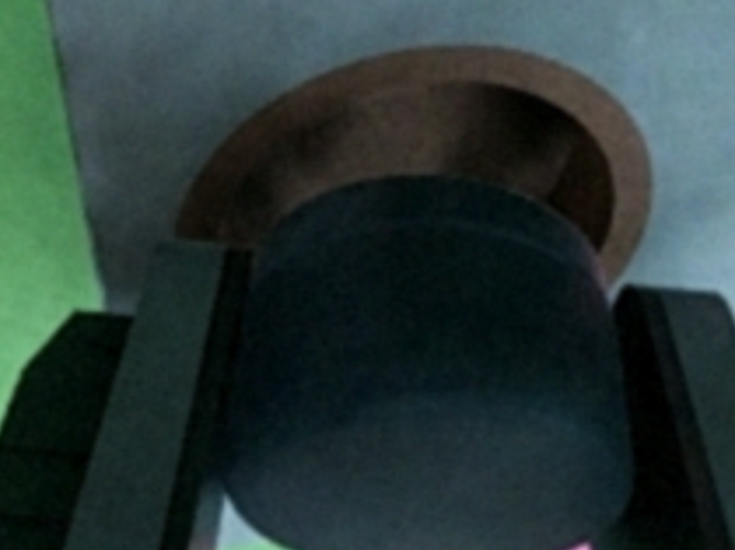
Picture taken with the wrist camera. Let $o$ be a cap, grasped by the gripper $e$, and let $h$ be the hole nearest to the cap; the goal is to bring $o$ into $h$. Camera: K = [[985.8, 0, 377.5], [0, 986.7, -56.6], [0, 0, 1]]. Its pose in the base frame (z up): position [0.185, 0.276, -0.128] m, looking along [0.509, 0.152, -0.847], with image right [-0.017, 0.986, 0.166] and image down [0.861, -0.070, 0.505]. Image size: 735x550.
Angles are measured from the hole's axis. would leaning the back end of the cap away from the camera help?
no

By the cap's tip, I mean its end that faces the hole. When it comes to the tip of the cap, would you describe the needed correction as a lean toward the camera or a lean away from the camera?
Away

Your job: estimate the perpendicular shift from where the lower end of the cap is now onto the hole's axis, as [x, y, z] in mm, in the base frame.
[-0.4, 0.5, 0.0]

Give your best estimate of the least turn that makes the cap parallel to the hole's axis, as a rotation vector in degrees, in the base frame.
[-11, -8, 0]

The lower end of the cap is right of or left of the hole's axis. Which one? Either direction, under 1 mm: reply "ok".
ok

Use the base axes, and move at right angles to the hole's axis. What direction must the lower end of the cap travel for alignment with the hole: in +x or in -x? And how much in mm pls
0 mm

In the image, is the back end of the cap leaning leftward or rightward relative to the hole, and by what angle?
Leftward, 12°

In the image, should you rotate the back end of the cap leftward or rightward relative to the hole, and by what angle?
Rightward, 12°

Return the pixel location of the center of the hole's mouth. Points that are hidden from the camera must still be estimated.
[420, 241]

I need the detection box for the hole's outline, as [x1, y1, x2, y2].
[216, 81, 614, 373]

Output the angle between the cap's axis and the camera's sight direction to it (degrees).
57 degrees

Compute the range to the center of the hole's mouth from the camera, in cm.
9.0 cm

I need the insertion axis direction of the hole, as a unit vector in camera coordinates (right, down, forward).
[-0.17, -0.50, 0.85]

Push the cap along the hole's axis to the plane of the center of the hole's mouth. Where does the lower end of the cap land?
[415, 244]
